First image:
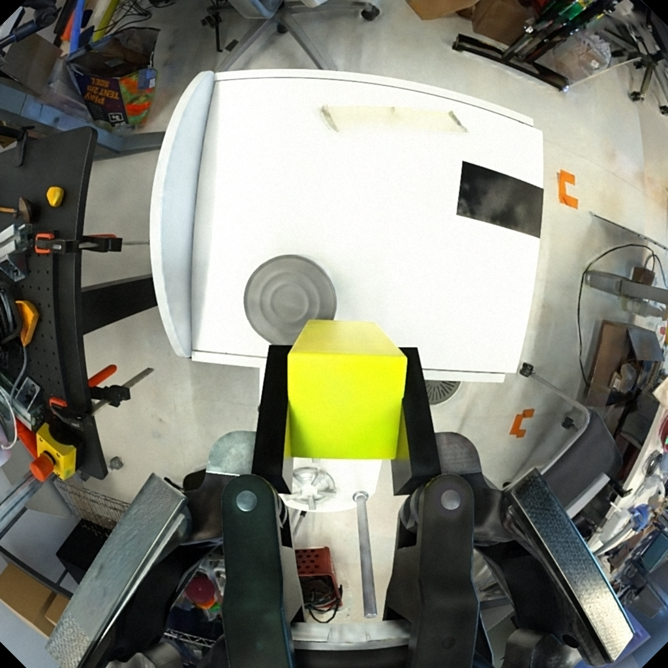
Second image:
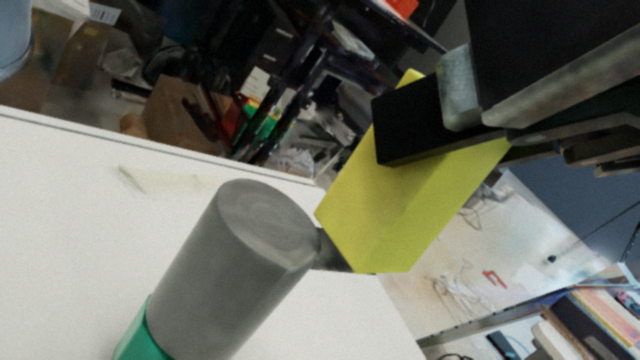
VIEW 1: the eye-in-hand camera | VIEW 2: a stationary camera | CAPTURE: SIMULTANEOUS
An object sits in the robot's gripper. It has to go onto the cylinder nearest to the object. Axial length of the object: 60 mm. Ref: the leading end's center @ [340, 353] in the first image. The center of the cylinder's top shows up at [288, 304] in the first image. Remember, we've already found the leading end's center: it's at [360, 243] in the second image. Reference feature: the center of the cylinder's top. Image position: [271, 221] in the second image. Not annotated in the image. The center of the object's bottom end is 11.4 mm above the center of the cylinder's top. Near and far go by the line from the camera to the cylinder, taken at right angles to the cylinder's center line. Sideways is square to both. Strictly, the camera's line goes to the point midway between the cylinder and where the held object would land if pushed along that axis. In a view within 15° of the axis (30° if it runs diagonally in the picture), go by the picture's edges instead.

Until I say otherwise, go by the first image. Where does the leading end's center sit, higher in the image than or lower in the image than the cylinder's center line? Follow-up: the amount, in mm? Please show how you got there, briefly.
Leading end at [340, 353], cylinder at [288, 304]
Gap along the axis ≈ 11.4 mm
Pushed straight on, it lands at [339, 346]
Its miss has a component of 42.3 px toward the bottom of the picture
Scale that way ≈ 2.11 px/mm
Offset = 42.3 / 2.11 = 20.0 mm
Answer: 20.0 mm lower

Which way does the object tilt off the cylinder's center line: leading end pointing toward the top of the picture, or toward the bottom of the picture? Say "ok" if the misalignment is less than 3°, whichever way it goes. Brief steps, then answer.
Leading end at [340, 353]
50 mm back along its center line: [344, 396]
If it were straight, that would be at [347, 409]
The difference has a component of 12.6 px toward the top of the picture
At about 3.11 px/mm, that's 12.6 / 3.11 = 4.1 mm
Its back end leans asin(4.1 / 50) = 5° that way, so its leading end points toward the bottom of the picture
Answer: down

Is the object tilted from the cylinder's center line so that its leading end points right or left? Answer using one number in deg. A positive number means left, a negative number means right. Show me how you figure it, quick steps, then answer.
Leading end at [340, 353]
50 mm back along its center line: [344, 396]
If it were straight, that would be at [347, 409]
The difference has a component of 3.6 px left
At about 3.53 px/mm, that's 3.6 / 3.53 = 1.0 mm
Its back end leans asin(1.0 / 50) = 1° that way, so its leading end points right
Answer: -1

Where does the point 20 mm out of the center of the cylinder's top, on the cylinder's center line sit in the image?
[282, 312]

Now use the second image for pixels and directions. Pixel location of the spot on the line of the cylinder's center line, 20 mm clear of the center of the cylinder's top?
[301, 181]

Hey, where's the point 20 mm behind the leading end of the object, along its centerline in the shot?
[391, 201]

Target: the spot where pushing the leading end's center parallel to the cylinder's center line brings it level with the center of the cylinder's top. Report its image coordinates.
[341, 263]
